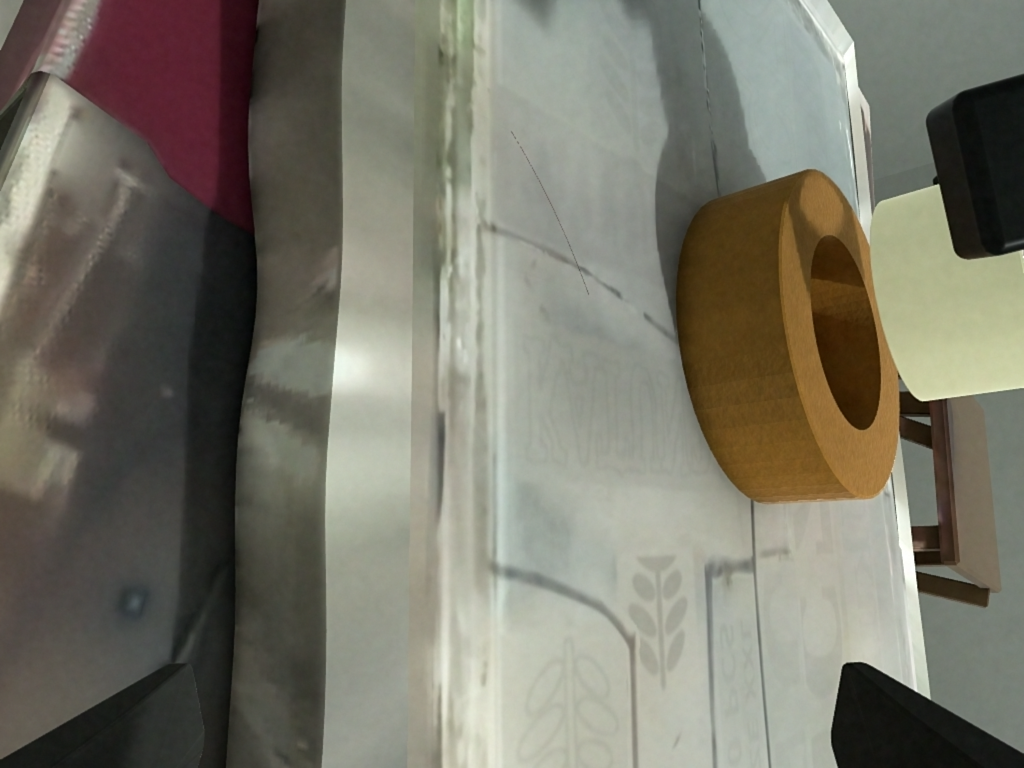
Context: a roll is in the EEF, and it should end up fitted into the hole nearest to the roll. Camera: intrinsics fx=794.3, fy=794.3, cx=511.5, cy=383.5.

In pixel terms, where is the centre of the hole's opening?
(848, 331)
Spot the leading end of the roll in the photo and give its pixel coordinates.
(904, 300)
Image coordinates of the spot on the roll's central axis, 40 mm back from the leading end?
(1015, 277)
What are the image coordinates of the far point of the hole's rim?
(875, 325)
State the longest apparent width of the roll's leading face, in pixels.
204 px
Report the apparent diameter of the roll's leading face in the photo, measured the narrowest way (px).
52 px
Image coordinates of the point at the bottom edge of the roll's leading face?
(925, 400)
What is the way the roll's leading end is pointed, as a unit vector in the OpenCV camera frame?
[-0.75, 0.16, 0.64]
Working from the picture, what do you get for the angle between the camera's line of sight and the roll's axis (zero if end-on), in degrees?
77 degrees
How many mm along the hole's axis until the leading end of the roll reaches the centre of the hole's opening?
24.8 mm
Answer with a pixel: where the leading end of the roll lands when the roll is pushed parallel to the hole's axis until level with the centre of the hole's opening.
(844, 312)
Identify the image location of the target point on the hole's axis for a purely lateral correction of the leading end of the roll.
(909, 320)
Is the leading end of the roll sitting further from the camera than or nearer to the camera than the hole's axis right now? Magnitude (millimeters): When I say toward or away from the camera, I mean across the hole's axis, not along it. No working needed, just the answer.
nearer, 1.1 mm
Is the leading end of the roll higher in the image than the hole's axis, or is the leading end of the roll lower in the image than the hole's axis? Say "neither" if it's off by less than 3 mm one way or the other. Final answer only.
higher
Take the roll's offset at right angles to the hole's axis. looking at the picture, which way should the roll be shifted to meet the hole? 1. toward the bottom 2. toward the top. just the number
1
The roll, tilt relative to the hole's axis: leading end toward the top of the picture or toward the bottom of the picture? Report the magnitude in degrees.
down, 1 degree
